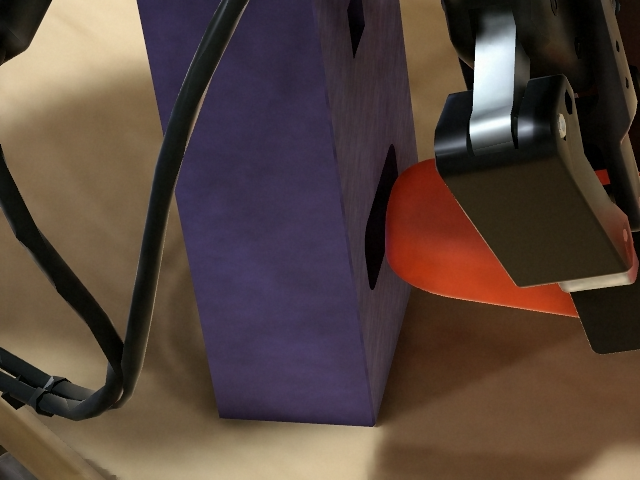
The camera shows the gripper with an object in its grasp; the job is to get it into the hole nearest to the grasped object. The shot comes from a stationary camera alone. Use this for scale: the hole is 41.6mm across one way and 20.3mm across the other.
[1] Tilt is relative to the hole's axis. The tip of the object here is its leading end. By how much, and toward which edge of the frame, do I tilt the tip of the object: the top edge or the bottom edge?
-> 5° toward the bottom edge
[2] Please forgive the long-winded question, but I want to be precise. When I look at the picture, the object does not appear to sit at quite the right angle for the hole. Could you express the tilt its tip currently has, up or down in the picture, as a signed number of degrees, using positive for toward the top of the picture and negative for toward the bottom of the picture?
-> +5°
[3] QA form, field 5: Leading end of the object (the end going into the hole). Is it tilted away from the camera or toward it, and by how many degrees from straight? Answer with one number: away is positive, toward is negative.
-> -5°
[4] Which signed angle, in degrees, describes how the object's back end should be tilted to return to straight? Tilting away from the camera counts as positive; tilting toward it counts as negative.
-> -5°
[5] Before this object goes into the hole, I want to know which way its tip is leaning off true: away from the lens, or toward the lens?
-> Toward the lens
